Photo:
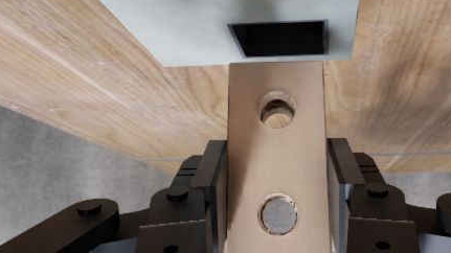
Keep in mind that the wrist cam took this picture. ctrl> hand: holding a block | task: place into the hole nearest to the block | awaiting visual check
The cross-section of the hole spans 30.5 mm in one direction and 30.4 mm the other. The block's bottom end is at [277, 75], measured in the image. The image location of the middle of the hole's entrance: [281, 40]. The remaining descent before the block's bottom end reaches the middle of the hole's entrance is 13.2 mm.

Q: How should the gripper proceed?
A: Twist the block 4 degrees anticlockwise, as seen from its back end. Shift the block 2 mm to the right and 1 mm further from the camera. Then guide it straight in.
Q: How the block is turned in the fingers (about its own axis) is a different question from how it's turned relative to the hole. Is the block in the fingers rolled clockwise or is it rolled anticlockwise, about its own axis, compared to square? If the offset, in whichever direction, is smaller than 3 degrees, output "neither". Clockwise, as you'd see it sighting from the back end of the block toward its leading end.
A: neither
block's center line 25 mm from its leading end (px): [278, 148]
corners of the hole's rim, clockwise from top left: [231, 25], [324, 20], [325, 53], [245, 57]
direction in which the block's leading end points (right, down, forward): [-0.01, -0.95, 0.32]
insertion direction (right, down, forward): [-0.01, -0.94, 0.33]
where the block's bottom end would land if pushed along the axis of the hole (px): [276, 39]
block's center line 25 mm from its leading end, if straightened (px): [277, 148]
